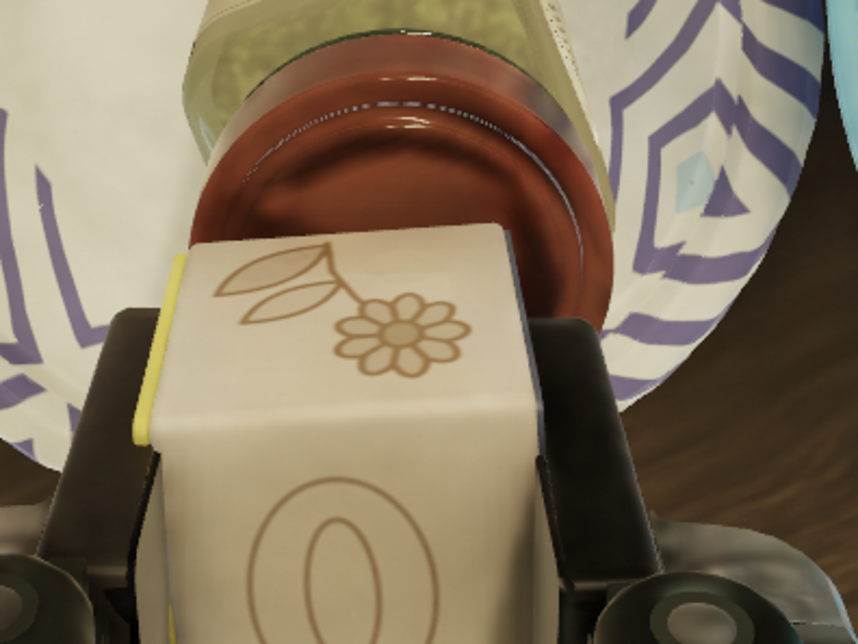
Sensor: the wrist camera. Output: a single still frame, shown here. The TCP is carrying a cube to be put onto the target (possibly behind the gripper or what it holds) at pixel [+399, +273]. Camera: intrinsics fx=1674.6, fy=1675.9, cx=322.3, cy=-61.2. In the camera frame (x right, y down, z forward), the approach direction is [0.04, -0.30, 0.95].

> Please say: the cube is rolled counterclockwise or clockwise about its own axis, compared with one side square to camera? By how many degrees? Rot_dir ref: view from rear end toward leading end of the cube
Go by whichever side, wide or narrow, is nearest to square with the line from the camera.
5 deg counterclockwise
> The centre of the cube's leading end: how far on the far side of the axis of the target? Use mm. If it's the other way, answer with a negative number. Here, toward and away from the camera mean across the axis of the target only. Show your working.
Leading end at (354, 381), target at (399, 273)
Gap along the axis ≈ 20.6 mm
Pushed straight on, it lands at (357, 271)
Its miss has a component of 1.8 px closer to the camera
Scale that way ≈ 8.78 px/mm
Offset = 1.8 / 8.78 = 0.2 mm
=> -0.2
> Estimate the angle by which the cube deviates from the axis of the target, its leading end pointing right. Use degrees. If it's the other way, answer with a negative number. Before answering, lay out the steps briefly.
Leading end at (354, 381)
20 mm back along its center line: (352, 512)
If it were straight, that would be at (349, 520)
The difference has a component of 3.1 px right
At about 12.66 px/mm, that's 3.1 / 12.66 = 0.2 mm
Its rear end leans asin(0.2 / 20) = 1° that way, so its leading end points left
=> -1
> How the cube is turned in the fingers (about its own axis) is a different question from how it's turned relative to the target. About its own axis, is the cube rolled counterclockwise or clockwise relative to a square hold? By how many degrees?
5 deg counterclockwise
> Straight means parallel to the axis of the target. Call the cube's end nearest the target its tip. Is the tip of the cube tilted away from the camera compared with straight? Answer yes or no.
yes
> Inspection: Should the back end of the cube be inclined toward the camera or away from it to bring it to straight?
The back end should be inclined 2° away from the camera.
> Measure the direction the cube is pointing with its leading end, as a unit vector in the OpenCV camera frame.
[0.02, -0.26, 0.97]
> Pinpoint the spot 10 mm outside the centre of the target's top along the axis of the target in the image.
(400, 324)
